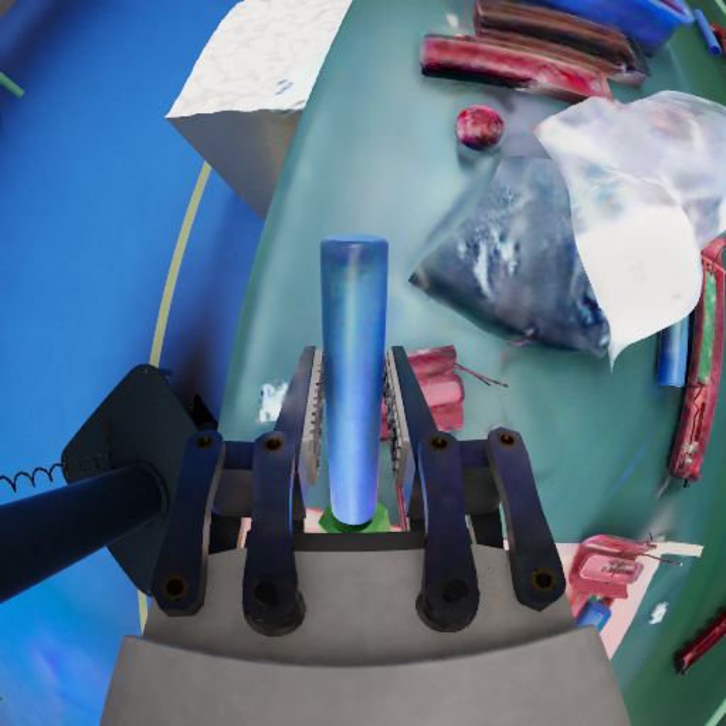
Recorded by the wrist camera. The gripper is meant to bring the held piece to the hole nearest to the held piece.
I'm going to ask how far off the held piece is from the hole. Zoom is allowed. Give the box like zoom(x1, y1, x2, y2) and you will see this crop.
zoom(250, 340, 480, 570)
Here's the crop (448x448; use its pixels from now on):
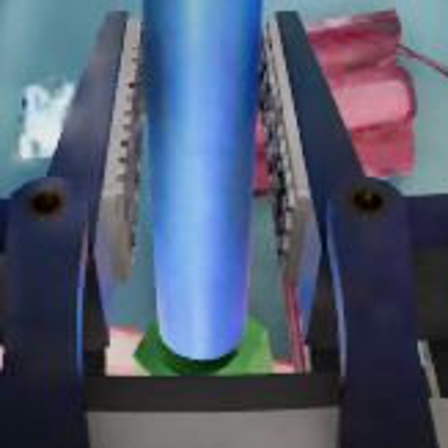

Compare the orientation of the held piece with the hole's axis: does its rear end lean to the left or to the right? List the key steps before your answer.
Leading end at (202, 330)
50 mm back along its center line: (202, 197)
If it were straight, that would be at (167, 199)
The difference has a component of 33.5 px to the right
At about 4.15 px/mm, that's 33.5 / 4.15 = 8.1 mm
Its rear end leans asin(8.1 / 50) = 9° that way, so its leading end points to the left
=> right

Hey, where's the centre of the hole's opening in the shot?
(198, 342)

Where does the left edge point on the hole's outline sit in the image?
(156, 353)

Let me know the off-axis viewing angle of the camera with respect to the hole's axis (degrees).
39

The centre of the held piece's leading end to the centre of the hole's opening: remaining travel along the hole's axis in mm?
8.5 mm

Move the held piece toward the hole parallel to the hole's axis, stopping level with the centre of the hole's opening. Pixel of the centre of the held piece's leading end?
(207, 347)
